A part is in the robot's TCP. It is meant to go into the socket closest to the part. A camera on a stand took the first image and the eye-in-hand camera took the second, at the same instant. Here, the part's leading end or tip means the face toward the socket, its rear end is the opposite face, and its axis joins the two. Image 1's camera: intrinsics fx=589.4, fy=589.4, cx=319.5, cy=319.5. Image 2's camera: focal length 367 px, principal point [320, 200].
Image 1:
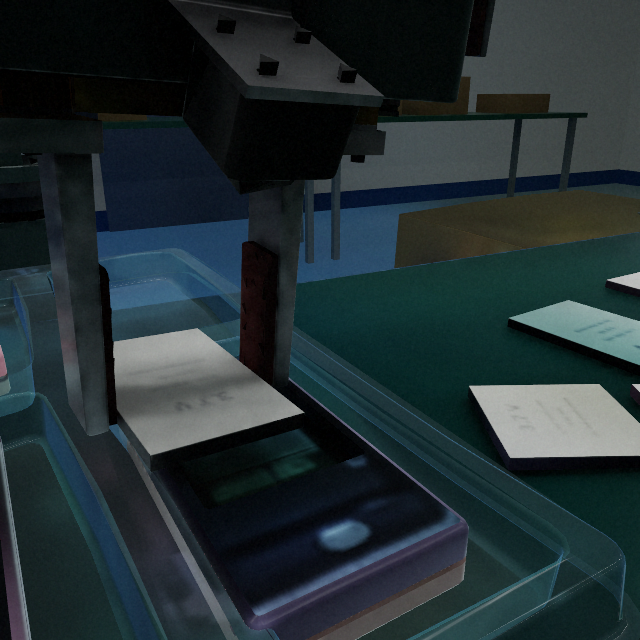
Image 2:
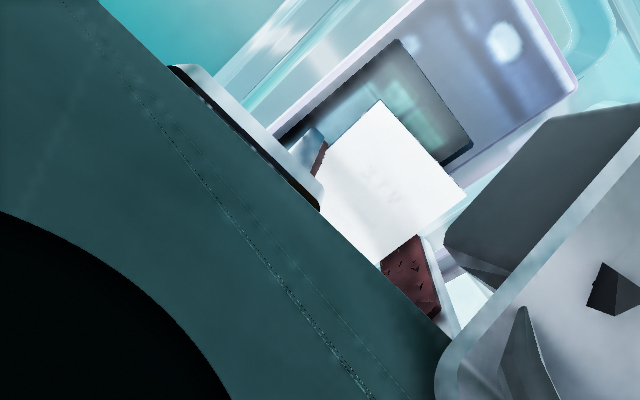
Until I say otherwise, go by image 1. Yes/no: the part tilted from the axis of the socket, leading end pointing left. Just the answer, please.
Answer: Yes

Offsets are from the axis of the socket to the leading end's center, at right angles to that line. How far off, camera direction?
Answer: 7.5 mm too far from the camera.

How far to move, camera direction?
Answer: 7.5 mm toward the camera.

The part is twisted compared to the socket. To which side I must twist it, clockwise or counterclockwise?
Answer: Clockwise

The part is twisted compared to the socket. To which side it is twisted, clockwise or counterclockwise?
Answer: Counterclockwise

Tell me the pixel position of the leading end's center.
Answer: [179, 392]

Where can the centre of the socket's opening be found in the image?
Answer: [235, 417]

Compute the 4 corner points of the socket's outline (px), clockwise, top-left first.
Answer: [126, 387], [253, 357], [368, 453], [205, 512]

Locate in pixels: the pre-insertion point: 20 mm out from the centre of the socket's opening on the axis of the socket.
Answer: [231, 353]

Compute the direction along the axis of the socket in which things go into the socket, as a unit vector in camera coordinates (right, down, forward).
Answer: [0.00, 0.94, 0.35]

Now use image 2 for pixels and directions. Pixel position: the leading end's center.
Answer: [346, 210]

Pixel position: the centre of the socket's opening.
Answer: [352, 159]

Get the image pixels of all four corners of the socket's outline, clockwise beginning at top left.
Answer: [239, 171], [397, 34], [476, 145], [318, 252]

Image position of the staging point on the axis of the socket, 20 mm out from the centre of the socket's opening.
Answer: [351, 182]

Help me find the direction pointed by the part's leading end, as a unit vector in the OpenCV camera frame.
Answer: [0.12, -0.37, 0.92]

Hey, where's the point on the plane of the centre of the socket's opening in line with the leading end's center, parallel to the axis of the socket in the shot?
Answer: [347, 202]

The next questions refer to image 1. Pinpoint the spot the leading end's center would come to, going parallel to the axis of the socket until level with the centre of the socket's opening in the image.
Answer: [181, 410]
